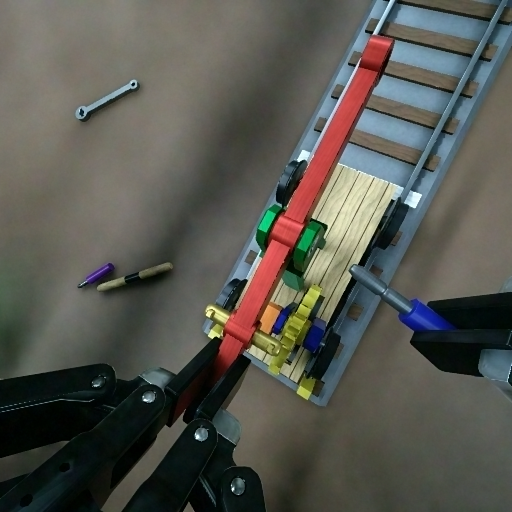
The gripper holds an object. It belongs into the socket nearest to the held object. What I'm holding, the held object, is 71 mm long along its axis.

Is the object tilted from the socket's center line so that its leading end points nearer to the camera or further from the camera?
nearer
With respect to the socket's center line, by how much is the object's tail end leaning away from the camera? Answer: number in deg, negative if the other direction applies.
+8
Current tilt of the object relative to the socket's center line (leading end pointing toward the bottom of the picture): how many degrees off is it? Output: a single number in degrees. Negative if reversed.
-11
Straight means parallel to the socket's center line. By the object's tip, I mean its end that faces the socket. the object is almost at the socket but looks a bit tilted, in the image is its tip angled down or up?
its tip is angled up.
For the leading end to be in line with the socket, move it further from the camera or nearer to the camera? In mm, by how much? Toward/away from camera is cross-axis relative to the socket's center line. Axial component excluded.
Hard to tell from this view: probably between 11.0 mm nearer and 9.0 mm further. I'd look again from closer, or from another side.
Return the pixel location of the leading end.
(351, 267)
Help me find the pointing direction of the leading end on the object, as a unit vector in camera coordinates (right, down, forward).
[-0.79, -0.61, 0.10]
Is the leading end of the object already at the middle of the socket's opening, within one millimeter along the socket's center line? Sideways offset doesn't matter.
no
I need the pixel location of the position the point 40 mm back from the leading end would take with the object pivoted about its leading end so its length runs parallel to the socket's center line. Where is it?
(439, 309)
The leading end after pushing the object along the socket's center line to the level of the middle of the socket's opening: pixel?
(312, 248)
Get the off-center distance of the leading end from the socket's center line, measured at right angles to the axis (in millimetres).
1.9 mm
